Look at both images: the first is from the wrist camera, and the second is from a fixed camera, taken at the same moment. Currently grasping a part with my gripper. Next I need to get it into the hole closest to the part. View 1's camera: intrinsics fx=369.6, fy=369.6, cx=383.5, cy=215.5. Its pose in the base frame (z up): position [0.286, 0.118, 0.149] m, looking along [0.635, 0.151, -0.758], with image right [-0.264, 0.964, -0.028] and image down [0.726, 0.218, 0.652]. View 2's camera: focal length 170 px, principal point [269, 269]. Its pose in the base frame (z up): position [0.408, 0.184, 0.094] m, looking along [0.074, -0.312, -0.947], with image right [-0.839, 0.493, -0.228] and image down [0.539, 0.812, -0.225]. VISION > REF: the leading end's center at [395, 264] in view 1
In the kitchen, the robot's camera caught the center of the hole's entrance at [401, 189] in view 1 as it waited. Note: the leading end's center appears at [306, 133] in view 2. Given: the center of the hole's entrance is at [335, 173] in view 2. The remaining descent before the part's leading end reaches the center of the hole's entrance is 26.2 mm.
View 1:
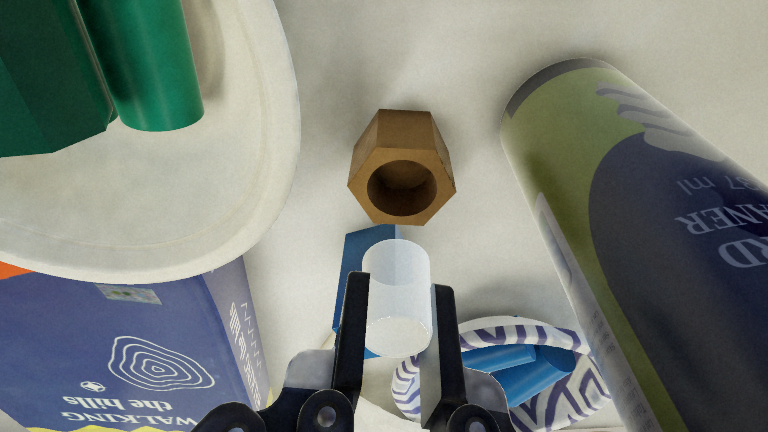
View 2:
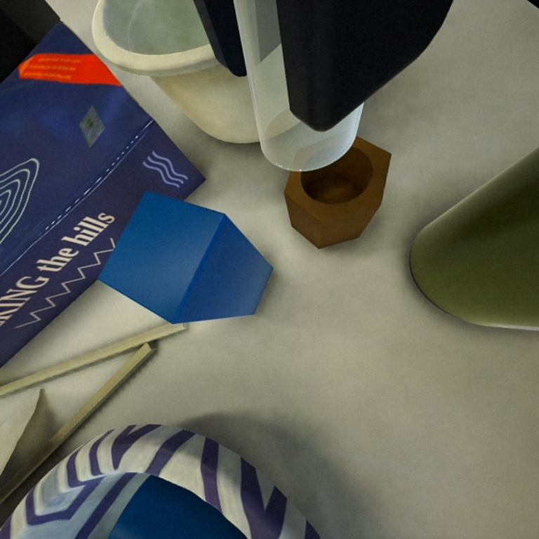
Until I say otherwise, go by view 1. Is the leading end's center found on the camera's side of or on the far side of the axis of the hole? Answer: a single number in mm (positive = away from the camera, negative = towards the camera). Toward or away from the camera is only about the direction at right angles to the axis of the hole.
14
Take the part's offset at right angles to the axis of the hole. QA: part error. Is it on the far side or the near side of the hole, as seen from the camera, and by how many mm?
Far side, 14 mm
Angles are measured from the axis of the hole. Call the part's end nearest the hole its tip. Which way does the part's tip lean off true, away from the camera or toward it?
Away
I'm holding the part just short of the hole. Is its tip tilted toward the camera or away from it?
Away from the camera.
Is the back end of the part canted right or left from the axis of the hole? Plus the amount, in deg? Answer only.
right, 0.6°
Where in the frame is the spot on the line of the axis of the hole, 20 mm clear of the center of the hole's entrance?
[402, 223]
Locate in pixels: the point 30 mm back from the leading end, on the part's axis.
[396, 334]
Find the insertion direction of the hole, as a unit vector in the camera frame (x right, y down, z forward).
[0.03, -0.65, 0.76]
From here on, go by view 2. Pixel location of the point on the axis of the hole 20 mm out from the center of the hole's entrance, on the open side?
[344, 122]
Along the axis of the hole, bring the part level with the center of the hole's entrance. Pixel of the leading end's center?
[307, 196]
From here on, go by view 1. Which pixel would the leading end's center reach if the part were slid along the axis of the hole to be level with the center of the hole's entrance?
[396, 217]
